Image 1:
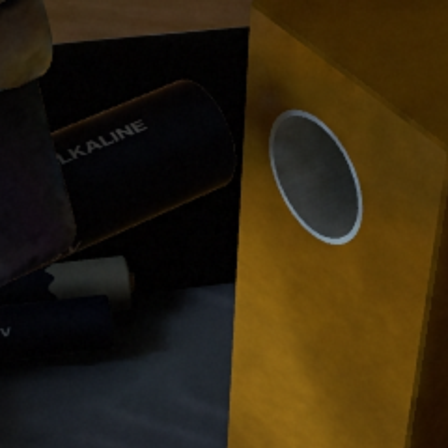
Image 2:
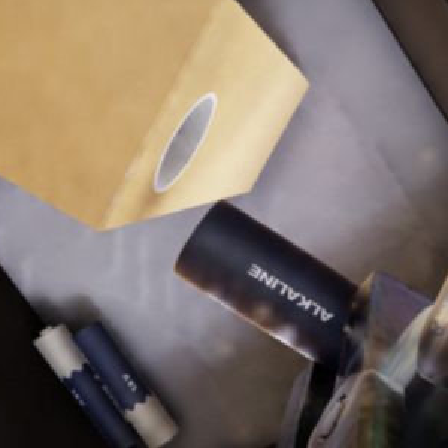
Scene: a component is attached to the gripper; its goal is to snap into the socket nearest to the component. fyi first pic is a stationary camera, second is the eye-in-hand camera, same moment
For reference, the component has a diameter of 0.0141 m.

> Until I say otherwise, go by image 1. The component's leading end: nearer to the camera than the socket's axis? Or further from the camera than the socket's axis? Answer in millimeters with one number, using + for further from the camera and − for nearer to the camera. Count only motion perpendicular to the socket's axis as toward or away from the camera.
+4.5
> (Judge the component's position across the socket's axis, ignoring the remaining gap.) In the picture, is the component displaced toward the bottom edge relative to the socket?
No
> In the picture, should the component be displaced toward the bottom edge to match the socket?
Yes
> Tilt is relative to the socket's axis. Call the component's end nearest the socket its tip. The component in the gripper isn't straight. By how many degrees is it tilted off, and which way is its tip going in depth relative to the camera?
3.2°, tip toward the camera
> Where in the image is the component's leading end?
x=204, y=132
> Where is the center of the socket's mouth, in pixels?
x=314, y=177
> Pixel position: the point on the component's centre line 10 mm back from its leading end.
x=137, y=160
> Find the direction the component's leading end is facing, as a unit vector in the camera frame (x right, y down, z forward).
[0.78, -0.42, 0.47]
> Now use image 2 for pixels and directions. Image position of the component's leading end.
x=196, y=235
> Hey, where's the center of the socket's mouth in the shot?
x=185, y=143
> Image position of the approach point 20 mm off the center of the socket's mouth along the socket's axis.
x=295, y=207
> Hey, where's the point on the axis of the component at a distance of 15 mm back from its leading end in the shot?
x=278, y=286
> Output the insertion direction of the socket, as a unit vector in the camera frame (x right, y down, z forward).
[-0.86, -0.51, -0.07]
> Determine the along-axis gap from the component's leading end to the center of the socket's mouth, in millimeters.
9.1 mm
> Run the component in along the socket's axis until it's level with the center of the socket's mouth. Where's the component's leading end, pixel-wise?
x=145, y=205
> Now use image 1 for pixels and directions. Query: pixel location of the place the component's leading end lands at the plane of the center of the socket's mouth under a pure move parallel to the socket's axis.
x=261, y=106
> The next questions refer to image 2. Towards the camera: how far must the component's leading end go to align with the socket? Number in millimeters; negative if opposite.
-2.3
